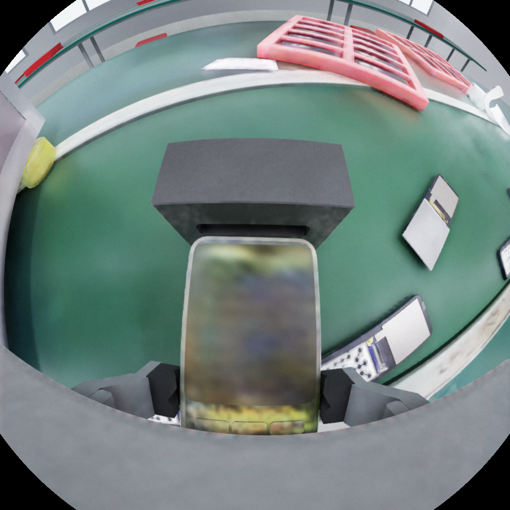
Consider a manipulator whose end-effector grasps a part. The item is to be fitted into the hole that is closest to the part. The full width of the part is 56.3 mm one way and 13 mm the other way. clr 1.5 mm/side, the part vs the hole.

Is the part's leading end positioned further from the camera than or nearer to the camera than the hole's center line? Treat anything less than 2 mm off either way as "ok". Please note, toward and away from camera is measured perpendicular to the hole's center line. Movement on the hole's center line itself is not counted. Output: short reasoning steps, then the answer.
Leading end at (253, 240), hole at (252, 230)
Gap along the axis ≈ 9.5 mm
Pushed straight in, it lands at (253, 221)
Its miss has a component of 8.8 px nearer to the camera
Scale that way ≈ 0.77 px/mm
Offset = 8.8 / 0.77 = 11.4 mm
Answer: nearer
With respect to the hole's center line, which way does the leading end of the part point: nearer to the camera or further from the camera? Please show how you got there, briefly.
If it were straight, the part would be seen about 71° from end-on
It's seen about 65° from end-on
Its rear end leans 71 - 65 = 6° nearer to the camera, so its leading end points further from the camera
Answer: further
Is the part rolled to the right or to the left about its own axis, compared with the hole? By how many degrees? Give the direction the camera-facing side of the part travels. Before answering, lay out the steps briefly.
Across its leading end, its midline runs from (200, 239) to (306, 242)
Matched to the hole, that would run from (200, 240) to (306, 241)
So it's rolled about 2° to the right
Answer: 2° right
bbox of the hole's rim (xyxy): [193, 223, 312, 236]
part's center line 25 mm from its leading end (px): (252, 294)
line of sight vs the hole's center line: 69°
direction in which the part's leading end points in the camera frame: [0.02, -0.93, 0.36]
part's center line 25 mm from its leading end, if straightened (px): (251, 295)
